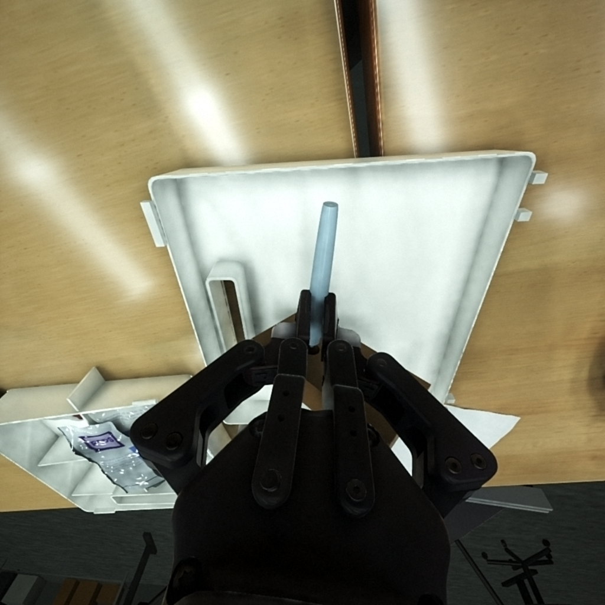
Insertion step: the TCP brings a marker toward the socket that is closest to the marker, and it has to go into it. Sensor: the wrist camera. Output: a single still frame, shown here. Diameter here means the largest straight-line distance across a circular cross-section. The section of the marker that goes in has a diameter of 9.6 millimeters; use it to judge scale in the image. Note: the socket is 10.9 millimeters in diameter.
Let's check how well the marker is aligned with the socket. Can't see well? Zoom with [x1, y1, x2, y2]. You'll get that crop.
[260, 280, 360, 380]
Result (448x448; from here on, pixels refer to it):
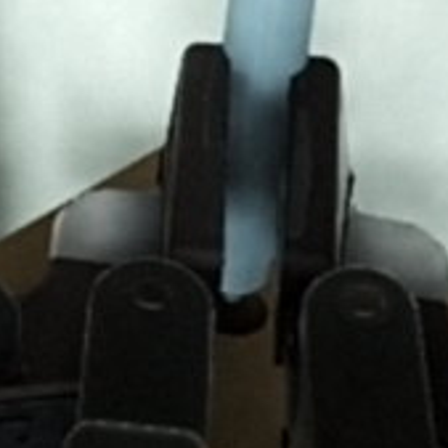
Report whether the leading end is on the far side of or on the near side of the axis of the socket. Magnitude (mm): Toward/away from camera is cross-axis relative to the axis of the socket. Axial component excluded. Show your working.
Leading end at (232, 298), socket at (232, 310)
Gap along the axis ≈ 0.3 mm
Pushed straight in, it lands at (232, 300)
Its miss has a component of 9.7 px to the far side
Scale that way ≈ 4.6 px/mm
Offset = 9.7 / 4.6 = 2.1 mm
Final answer: 2.1 mm to the far side
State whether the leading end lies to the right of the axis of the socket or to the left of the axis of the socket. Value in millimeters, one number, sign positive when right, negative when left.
-0.3
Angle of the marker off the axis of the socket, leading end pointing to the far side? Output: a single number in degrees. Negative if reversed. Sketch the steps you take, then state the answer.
Leading end at (232, 298)
50 mm back along its center line: (267, 38)
If it were straight, that would be at (274, 16)
The difference has a component of 21.1 px to the near side
At about 4.04 px/mm, that's 21.1 / 4.04 = 5.2 mm
Its rear end leans asin(5.2 / 50) = 6° that way, so its leading end points to the far side
Final answer: 6
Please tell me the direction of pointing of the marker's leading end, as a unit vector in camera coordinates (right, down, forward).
[-0.07, 0.76, 0.65]
